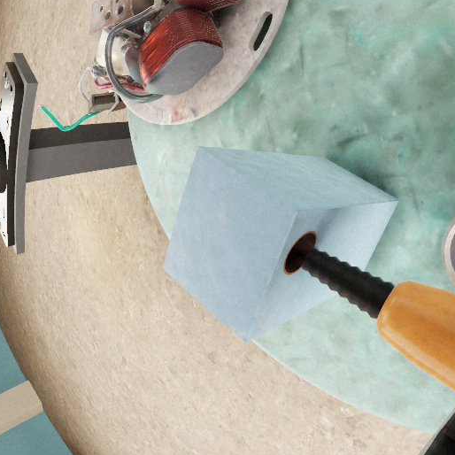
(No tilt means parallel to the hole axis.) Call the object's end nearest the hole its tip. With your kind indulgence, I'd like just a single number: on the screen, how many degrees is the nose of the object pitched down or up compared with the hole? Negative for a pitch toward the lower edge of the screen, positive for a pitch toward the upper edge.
-3.3°

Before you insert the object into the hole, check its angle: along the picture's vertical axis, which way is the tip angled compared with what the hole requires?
Down

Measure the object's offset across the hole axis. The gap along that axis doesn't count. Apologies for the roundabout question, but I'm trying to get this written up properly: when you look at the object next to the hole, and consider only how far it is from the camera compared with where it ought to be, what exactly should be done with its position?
Move it closer to the camera

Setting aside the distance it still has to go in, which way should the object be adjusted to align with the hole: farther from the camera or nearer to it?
Nearer

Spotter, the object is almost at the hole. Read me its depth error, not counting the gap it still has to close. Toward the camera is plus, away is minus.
-3.4 mm
